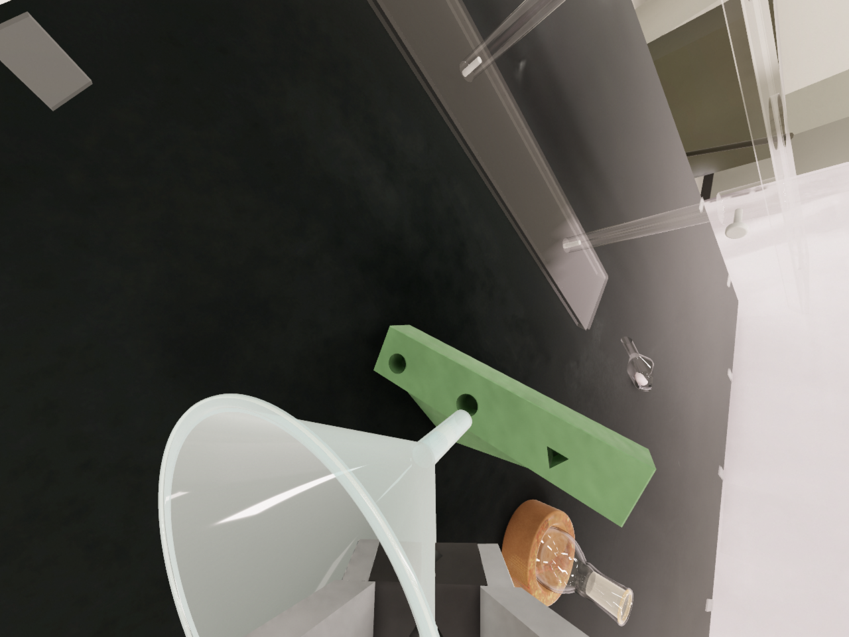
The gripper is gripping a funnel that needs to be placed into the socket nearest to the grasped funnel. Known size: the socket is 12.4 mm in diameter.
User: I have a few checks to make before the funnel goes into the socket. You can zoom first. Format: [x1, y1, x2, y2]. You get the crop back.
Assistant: [400, 370, 500, 470]
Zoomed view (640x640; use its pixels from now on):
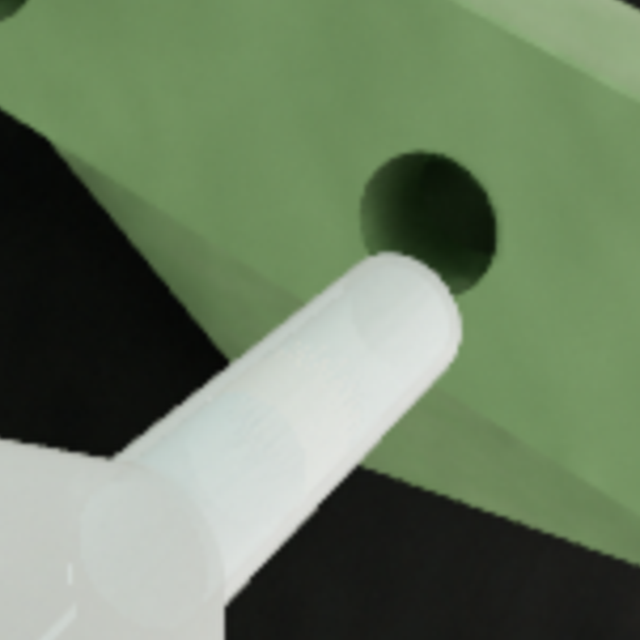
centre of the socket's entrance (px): (427, 225)
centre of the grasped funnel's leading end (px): (399, 317)
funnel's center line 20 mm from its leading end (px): (286, 421)
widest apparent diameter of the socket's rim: 153 px
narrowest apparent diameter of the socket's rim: 132 px
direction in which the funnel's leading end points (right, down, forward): [0.50, -0.09, 0.86]
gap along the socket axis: 14.1 mm
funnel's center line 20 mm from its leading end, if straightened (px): (294, 397)
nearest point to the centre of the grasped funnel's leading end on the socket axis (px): (364, 267)
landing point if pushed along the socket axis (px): (460, 271)

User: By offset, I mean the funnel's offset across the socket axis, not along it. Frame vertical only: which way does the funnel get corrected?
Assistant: Toward the top

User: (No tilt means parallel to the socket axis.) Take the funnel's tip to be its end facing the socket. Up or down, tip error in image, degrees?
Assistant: Up 5°

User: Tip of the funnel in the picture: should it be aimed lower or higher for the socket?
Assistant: lower

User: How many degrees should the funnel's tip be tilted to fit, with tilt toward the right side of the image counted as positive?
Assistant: -2°

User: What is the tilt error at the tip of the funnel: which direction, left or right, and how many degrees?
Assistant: Right, 2°
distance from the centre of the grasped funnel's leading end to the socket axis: 4.6 mm
